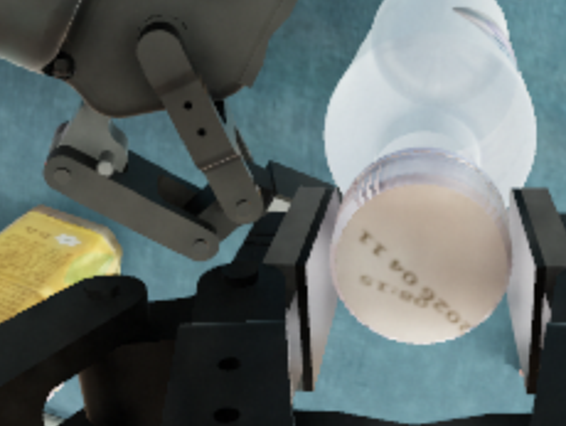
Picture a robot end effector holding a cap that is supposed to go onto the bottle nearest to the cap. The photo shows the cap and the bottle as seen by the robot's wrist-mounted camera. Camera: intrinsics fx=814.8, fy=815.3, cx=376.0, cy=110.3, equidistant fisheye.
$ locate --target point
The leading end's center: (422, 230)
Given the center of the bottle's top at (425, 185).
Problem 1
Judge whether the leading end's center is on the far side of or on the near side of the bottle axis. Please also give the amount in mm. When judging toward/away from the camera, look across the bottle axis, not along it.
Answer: near side, 1 mm
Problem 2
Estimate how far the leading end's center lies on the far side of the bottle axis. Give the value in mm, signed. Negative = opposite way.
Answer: -1
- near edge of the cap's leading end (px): (429, 146)
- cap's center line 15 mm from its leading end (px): (422, 258)
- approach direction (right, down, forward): [0.08, -0.24, 0.97]
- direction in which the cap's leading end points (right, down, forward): [0.06, -0.18, 0.98]
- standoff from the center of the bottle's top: 28 mm
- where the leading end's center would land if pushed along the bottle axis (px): (426, 183)
